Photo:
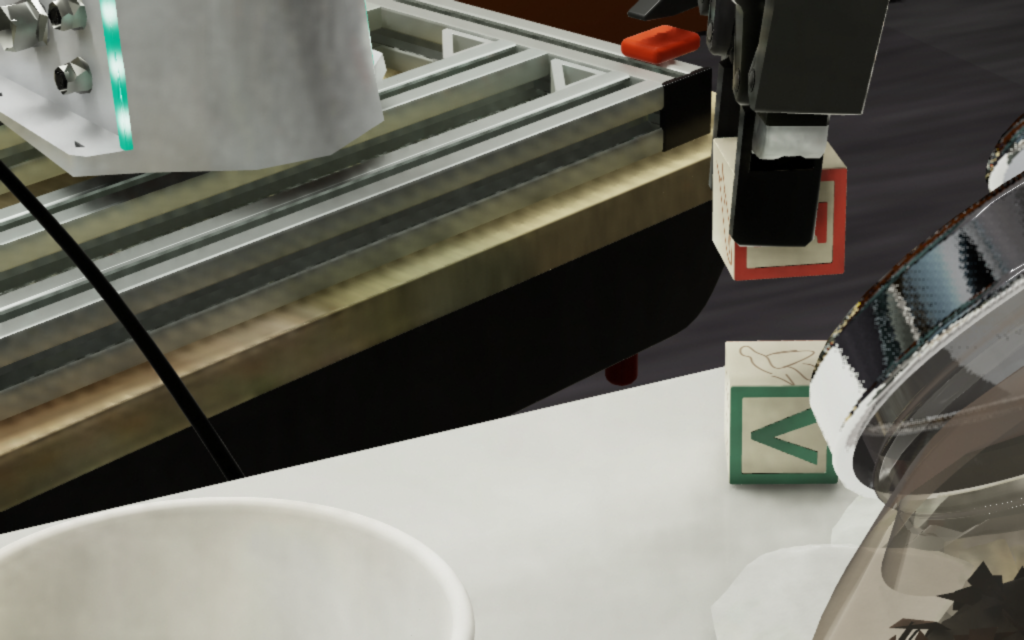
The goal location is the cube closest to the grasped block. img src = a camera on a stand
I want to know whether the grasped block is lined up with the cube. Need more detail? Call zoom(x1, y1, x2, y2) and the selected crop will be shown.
zoom(600, 130, 910, 440)
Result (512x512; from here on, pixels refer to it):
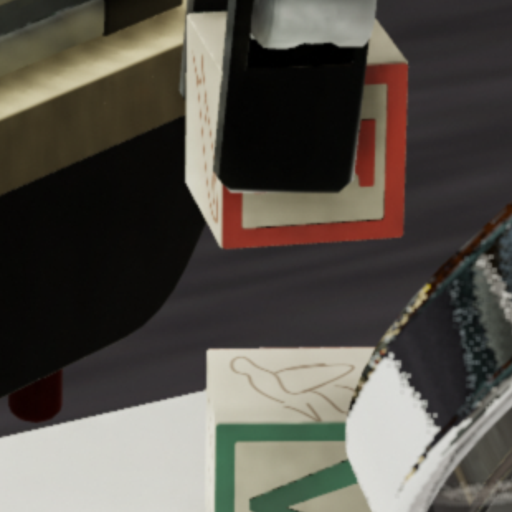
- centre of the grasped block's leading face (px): [292, 210]
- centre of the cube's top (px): [300, 383]
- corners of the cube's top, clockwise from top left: [205, 347], [383, 345], [399, 422], [213, 423]
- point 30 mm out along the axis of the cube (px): [303, 215]
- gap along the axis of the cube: 31.4 mm
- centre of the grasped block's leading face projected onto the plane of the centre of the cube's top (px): [289, 387]

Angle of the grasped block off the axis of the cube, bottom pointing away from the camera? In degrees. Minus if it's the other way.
-1

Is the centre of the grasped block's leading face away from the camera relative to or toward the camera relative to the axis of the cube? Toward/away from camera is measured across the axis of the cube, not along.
toward

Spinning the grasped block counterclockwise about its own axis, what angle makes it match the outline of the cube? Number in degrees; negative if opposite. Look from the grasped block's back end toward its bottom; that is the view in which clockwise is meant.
-9

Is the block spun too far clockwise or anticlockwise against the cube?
anticlockwise

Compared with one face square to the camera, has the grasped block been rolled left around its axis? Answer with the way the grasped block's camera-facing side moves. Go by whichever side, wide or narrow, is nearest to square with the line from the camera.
no
